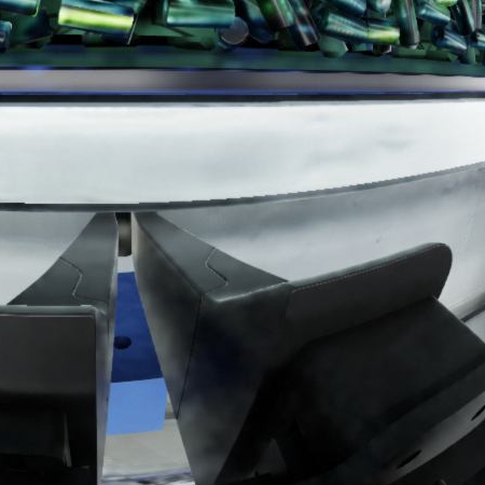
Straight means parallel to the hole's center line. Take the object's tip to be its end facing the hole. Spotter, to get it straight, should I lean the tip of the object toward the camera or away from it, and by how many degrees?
Away from the camera, 15°

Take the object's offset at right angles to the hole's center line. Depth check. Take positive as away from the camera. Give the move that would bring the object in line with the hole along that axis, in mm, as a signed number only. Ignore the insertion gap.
+4.8

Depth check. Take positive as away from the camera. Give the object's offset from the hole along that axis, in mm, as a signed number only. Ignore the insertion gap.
-4.8
